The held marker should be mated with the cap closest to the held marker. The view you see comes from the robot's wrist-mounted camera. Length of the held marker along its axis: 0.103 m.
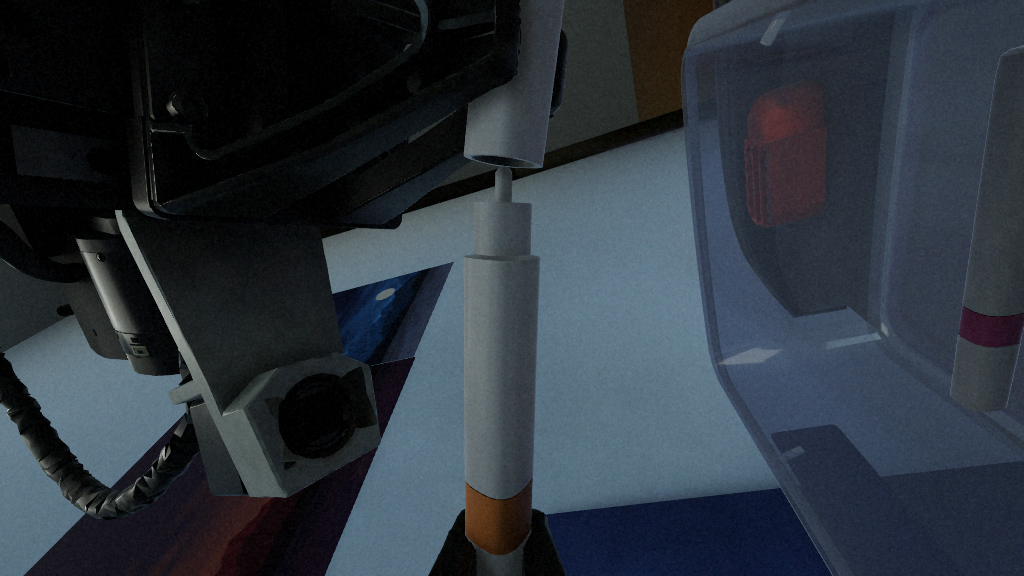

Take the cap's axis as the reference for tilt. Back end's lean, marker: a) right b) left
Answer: a
